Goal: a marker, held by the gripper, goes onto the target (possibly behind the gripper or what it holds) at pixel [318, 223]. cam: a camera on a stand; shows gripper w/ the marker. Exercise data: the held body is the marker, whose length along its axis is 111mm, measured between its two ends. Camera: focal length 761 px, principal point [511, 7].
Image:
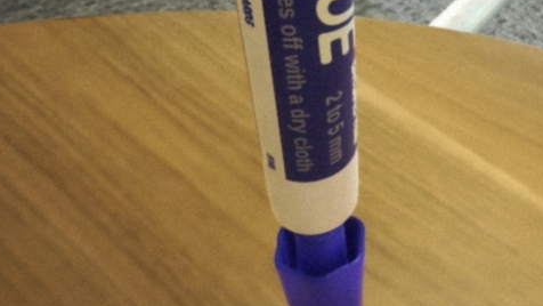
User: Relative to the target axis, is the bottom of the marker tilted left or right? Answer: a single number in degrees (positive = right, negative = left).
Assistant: 0
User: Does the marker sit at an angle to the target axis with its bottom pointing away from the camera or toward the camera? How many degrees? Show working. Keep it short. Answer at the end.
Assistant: If it were straight, the marker would be seen about 44° from end-on
It's seen about 35° from end-on
Its upper end leans 44 - 35 = 9° toward the camera, so its bottom points away from the camera
Answer: 9° away
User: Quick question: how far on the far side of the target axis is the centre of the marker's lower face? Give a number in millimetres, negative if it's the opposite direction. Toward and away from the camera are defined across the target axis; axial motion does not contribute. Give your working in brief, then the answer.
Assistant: Bottom at [314, 197], target at [318, 223]
Gap along the axis ≈ 7.8 mm
Pushed straight on, it lands at [317, 224]
Its miss has a component of 1.2 px toward the camera
Scale that way ≈ 3.68 px/mm
Offset = 1.2 / 3.68 = 0.3 mm
Answer: -0.3
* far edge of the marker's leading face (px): [311, 163]
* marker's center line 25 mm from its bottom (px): [307, 117]
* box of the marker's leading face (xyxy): [270, 162, 358, 235]
